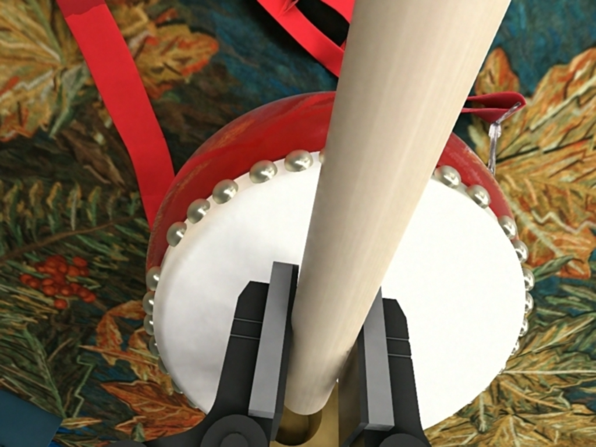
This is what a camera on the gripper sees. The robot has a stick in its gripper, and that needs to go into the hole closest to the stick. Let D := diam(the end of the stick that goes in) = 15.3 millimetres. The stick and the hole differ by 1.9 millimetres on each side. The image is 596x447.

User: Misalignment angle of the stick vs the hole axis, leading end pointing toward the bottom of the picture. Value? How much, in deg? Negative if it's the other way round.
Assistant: 8
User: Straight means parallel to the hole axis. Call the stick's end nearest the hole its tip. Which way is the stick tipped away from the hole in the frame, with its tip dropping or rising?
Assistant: dropping
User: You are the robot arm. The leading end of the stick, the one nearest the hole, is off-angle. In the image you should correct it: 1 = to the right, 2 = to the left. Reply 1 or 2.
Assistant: 2
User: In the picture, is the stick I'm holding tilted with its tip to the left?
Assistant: No
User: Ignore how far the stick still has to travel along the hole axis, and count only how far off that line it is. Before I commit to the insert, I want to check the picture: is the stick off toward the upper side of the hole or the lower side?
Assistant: It's off toward the upper side in the picture.
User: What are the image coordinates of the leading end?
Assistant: x=303, y=389
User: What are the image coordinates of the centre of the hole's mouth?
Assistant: x=291, y=409
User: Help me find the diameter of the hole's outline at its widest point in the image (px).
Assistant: 69
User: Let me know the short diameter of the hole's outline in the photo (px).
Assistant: 62
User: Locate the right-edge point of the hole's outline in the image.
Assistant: x=322, y=411
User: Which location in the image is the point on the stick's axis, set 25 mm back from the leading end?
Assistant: x=317, y=346
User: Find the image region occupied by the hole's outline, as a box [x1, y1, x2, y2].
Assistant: [259, 376, 322, 445]
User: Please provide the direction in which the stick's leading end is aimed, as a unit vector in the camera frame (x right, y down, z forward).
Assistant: [-0.13, 0.72, 0.69]
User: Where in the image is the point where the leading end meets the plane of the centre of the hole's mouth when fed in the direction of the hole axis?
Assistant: x=297, y=396
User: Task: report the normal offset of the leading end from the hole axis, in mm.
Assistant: 4.3
